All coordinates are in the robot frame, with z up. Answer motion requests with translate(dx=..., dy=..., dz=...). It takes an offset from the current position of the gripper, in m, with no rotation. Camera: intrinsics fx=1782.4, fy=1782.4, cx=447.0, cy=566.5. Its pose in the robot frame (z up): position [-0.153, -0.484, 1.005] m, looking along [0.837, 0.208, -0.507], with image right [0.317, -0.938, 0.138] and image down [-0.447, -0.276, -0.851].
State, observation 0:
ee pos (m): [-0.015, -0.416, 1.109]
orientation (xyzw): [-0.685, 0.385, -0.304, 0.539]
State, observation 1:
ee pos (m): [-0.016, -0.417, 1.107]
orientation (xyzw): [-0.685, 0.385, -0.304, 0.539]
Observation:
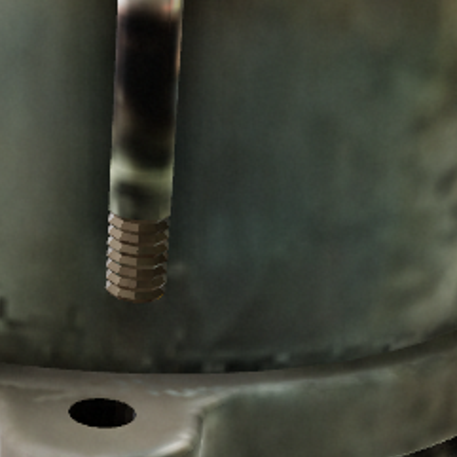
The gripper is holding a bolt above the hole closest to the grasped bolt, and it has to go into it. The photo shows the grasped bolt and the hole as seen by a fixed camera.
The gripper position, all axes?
[-0.016, -0.417, 1.107]
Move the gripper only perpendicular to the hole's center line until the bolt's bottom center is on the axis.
translate(dx=-0.003, dy=0.001, dz=0.000)
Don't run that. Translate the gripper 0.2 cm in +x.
translate(dx=0.002, dy=0.000, dz=0.000)
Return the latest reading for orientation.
[-0.685, 0.385, -0.304, 0.539]
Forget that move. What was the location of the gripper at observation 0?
[-0.015, -0.416, 1.109]
